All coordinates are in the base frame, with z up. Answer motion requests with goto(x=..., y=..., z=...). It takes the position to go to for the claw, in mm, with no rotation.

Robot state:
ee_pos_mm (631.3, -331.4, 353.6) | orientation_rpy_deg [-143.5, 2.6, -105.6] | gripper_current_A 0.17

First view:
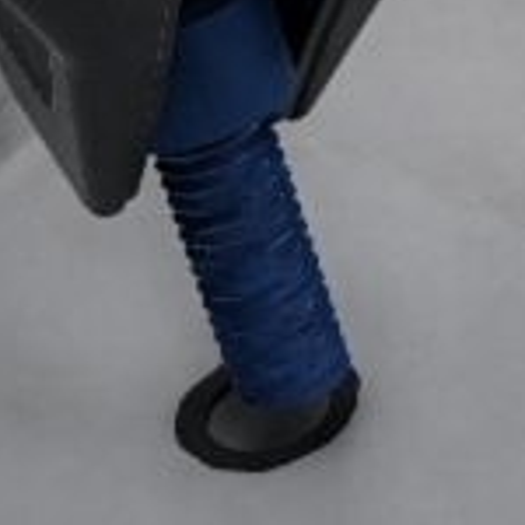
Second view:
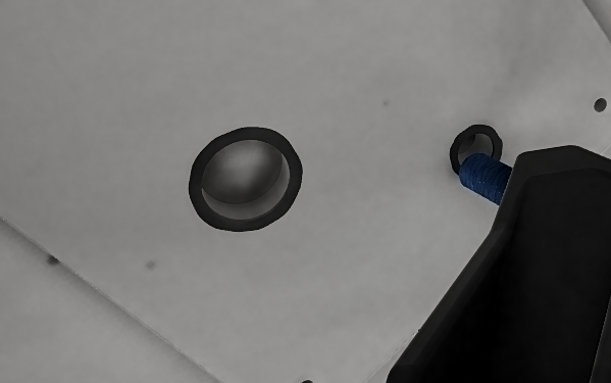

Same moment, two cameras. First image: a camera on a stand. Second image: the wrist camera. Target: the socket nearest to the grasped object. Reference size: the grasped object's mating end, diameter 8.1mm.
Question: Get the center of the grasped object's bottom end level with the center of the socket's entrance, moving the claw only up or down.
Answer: goto(x=631.3, y=-331.4, z=350.1)

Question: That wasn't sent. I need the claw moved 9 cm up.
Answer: goto(x=631.3, y=-331.4, z=443.6)

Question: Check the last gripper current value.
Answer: 0.17 A
